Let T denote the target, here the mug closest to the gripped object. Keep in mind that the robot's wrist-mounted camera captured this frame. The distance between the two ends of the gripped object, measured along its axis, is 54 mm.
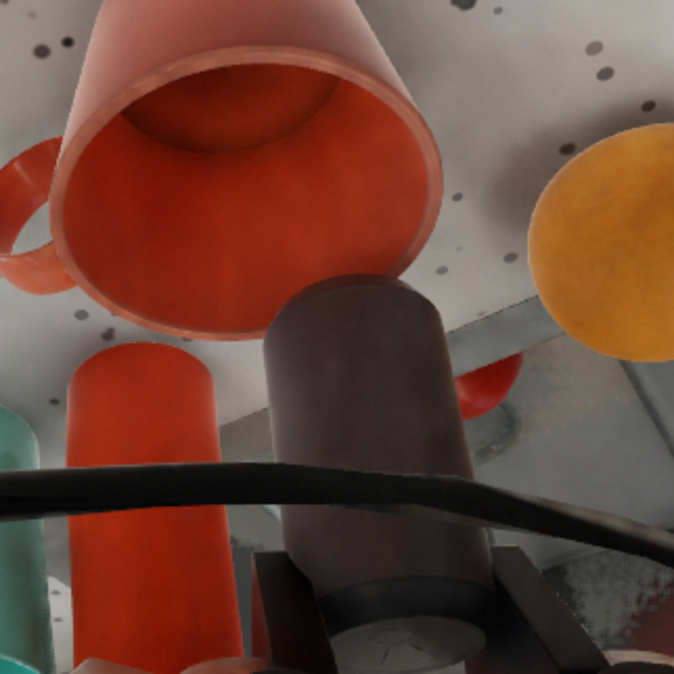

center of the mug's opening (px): (244, 215)
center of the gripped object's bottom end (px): (348, 319)
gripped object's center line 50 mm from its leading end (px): (395, 619)
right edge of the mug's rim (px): (428, 181)
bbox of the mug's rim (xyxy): [64, 62, 427, 333]
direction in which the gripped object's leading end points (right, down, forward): [-0.03, -0.85, 0.52]
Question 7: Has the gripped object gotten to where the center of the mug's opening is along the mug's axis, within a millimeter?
no
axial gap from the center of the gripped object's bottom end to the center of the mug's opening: 0.67 cm
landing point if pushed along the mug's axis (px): (342, 288)
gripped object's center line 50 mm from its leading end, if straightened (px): (401, 602)
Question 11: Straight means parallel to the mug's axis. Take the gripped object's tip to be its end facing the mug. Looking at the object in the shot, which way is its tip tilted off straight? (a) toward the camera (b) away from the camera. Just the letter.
a
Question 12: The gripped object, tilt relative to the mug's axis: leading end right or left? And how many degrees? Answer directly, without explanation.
right, 1 deg
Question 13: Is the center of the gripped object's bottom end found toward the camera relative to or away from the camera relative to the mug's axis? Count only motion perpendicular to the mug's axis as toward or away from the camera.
away
